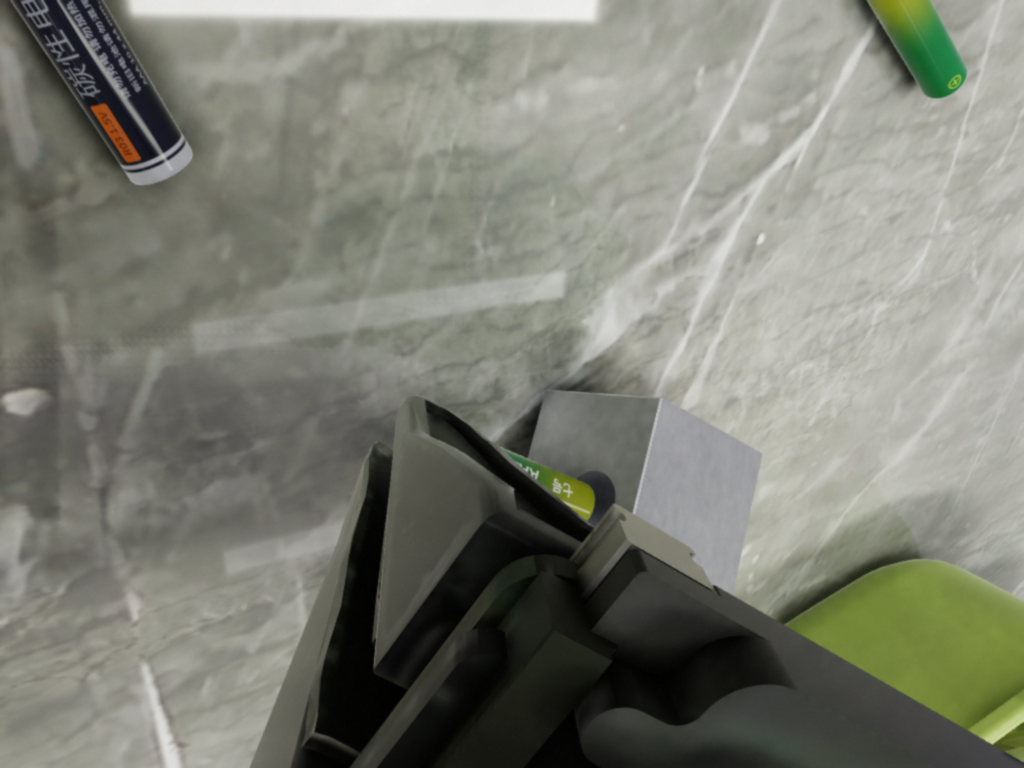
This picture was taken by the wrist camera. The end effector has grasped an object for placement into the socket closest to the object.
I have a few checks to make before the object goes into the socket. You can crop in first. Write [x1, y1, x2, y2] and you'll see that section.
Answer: [510, 440, 660, 590]
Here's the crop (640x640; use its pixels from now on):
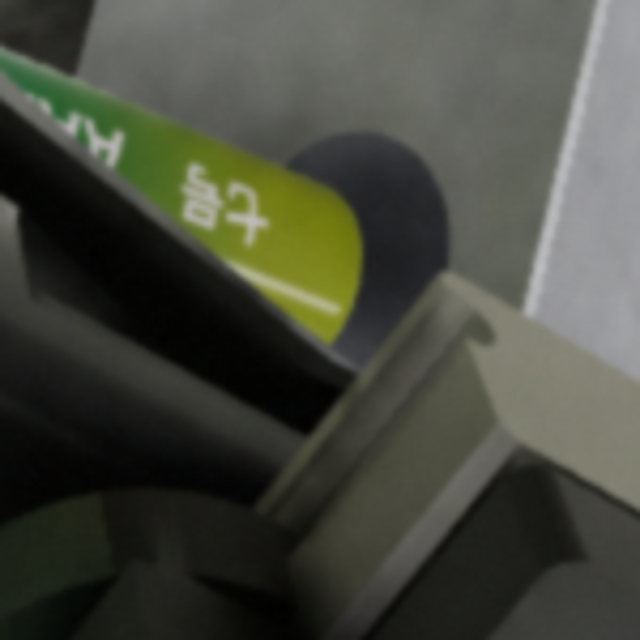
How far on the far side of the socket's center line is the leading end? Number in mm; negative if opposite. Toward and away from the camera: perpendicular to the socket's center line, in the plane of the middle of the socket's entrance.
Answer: 0
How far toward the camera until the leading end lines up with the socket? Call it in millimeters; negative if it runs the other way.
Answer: 0
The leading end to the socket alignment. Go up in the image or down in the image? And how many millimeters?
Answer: up, 2 mm
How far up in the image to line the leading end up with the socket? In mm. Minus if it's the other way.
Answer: 2
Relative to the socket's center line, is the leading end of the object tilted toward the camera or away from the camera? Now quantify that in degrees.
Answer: toward, 9 degrees
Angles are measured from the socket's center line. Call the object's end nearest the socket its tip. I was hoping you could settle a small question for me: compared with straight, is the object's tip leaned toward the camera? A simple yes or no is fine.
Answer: Yes
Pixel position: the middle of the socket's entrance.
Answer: (341, 260)
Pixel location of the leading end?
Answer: (296, 282)
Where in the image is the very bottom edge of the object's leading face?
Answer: (261, 378)
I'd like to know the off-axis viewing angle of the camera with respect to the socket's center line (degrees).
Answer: 40 degrees
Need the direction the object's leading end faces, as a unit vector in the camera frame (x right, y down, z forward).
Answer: [0.76, 0.37, 0.54]
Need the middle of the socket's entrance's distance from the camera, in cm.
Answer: 18.1 cm
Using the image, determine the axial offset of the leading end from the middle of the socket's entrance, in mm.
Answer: 3 mm
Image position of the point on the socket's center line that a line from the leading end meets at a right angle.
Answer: (309, 248)
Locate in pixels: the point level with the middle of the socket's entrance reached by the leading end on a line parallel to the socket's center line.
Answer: (328, 294)
